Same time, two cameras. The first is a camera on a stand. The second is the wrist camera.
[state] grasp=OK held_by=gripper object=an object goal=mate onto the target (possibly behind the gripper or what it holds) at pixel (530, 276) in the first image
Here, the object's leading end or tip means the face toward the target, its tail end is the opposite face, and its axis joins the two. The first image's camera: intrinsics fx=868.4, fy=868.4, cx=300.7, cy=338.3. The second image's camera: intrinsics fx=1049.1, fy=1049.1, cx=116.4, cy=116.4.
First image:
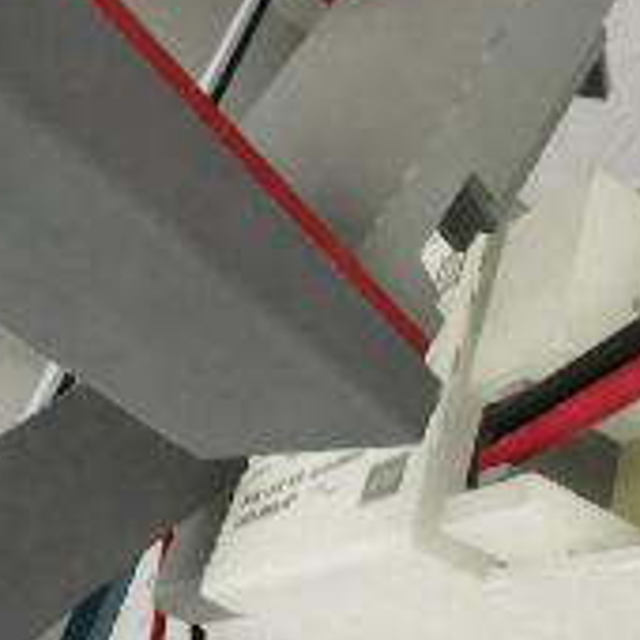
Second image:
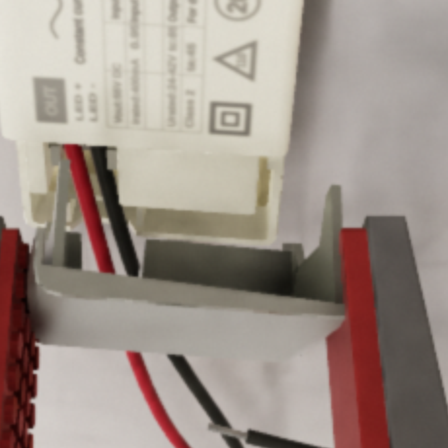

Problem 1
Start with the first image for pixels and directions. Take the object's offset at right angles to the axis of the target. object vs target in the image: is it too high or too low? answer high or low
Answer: low
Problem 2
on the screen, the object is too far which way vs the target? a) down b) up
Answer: a
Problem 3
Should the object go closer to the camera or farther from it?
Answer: Closer
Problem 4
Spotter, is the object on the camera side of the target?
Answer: No
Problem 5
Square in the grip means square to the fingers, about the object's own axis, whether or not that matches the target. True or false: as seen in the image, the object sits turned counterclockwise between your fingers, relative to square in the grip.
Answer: False
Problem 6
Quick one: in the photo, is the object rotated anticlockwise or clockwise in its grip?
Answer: It's rotated clockwise in its grip.
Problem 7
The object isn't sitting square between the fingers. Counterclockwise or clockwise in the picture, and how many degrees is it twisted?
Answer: Clockwise, 12°
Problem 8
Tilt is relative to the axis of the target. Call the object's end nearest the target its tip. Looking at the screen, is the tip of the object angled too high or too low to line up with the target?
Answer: Too low
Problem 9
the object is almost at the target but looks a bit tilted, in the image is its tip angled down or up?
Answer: its tip is angled down.
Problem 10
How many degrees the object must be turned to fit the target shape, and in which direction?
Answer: 12° counterclockwise
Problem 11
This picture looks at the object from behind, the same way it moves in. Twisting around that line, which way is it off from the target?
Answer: Clockwise.
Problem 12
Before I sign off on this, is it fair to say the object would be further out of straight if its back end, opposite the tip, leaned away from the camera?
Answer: No
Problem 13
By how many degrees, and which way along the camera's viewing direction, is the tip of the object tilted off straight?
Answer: 19° away from the camera
